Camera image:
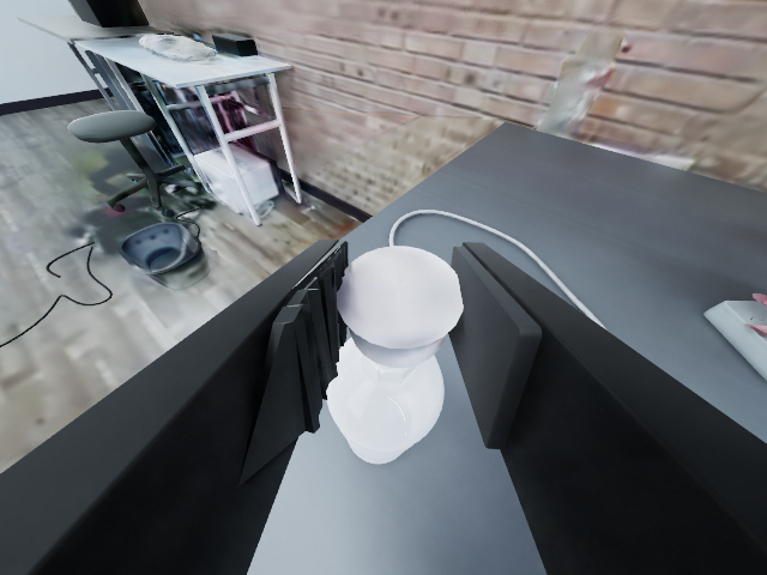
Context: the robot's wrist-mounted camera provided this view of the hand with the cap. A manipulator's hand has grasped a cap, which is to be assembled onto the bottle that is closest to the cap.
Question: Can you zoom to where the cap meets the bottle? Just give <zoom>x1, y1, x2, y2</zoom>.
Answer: <zoom>300, 200, 520, 420</zoom>
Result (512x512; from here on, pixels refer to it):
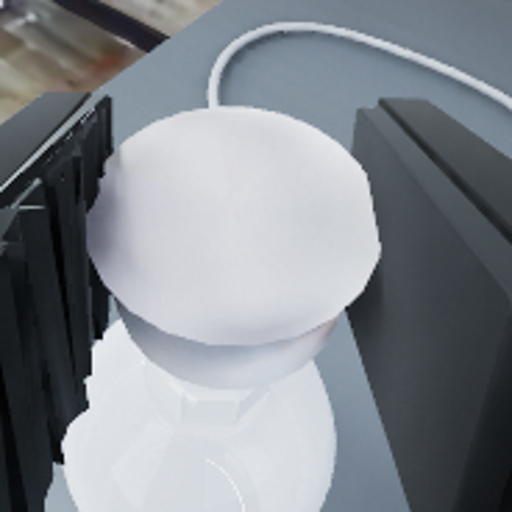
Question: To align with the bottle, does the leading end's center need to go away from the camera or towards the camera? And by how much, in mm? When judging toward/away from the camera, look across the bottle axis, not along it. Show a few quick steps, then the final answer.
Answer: Leading end at (227, 279), bottle at (212, 334)
Gap along the axis ≈ 29.5 mm
Pushed straight on, it lands at (212, 362)
Its miss has a component of 27.6 px towards the camera
Scale that way ≈ 5.1 px/mm
Offset = 27.6 / 5.1 = 5.4 mm
Answer: away, 5.4 mm
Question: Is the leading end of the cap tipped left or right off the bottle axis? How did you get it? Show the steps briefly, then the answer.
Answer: Leading end at (227, 279)
10 mm back along its center line: (230, 238)
If it were straight, that would be at (234, 238)
The difference has a component of 4.6 px left
At about 7.94 px/mm, that's 4.6 / 7.94 = 0.6 mm
Its upper end leans asin(0.6 / 10) = 3° that way, so its leading end points right
Answer: right
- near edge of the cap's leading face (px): (209, 389)
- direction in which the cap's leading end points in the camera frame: [0.02, 0.62, 0.79]
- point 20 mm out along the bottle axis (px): (221, 279)
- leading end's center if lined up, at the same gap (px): (227, 246)
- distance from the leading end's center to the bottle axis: 5.5 mm
